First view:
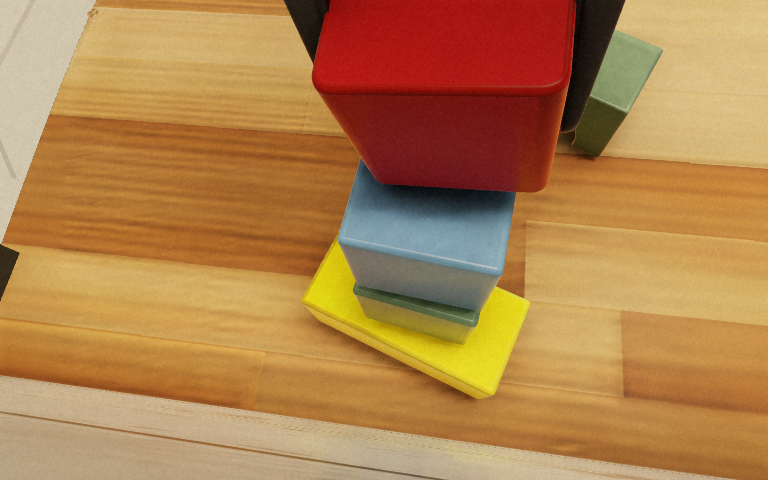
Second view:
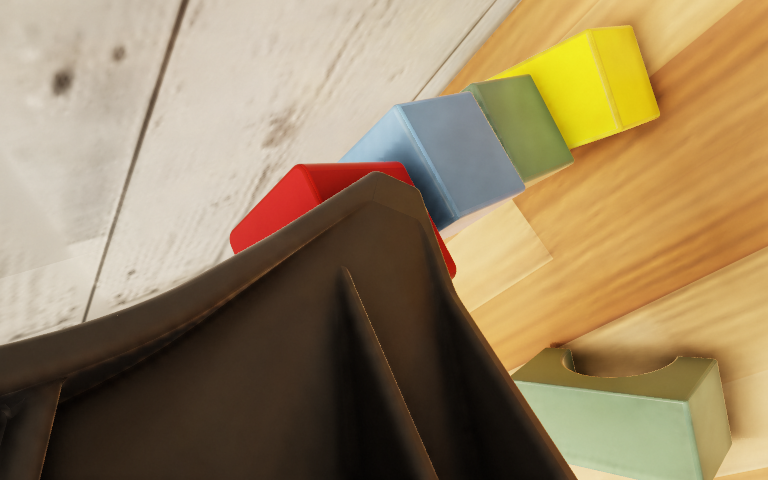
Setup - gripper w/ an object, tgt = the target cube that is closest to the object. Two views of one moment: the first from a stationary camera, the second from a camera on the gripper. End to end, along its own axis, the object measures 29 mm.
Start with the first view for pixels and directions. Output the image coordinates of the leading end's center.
x=465, y=111

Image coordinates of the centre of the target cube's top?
x=434, y=182

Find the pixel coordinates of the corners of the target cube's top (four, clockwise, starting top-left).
x=374, y=102, x=527, y=126, x=504, y=275, x=335, y=242

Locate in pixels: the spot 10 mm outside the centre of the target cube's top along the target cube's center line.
x=436, y=153

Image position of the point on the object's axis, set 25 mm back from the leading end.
x=449, y=7

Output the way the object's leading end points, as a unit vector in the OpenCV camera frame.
[0.24, 0.27, 0.93]

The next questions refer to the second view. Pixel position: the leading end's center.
x=387, y=245

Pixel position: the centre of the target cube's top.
x=388, y=190

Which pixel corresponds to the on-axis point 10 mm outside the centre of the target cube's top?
x=357, y=200

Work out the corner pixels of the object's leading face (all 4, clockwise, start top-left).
x=325, y=222, x=400, y=156, x=462, y=274, x=374, y=328

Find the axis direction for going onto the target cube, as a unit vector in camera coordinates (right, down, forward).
[0.69, -0.28, 0.67]

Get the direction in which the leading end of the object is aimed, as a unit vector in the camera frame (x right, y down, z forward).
[0.65, -0.12, 0.75]

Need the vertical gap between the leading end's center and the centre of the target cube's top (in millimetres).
6 mm

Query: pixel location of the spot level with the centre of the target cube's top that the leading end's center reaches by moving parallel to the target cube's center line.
x=404, y=238

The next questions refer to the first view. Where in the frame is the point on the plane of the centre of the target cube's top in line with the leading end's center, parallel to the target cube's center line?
x=462, y=130

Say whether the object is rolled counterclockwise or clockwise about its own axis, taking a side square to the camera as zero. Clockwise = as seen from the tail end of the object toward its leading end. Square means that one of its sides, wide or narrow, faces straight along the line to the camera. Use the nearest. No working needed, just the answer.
clockwise

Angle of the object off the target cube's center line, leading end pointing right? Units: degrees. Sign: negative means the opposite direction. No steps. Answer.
+9.2

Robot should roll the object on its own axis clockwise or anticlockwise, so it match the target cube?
clockwise

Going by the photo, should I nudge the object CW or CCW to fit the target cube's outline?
Nudge it 3.0° CW.

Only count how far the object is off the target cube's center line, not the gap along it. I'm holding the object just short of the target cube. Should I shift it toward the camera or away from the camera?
I should shift it toward the camera.

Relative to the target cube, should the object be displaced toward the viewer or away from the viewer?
Toward the viewer

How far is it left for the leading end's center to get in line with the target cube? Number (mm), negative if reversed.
+4

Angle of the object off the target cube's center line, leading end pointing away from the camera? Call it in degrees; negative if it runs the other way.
+5.7
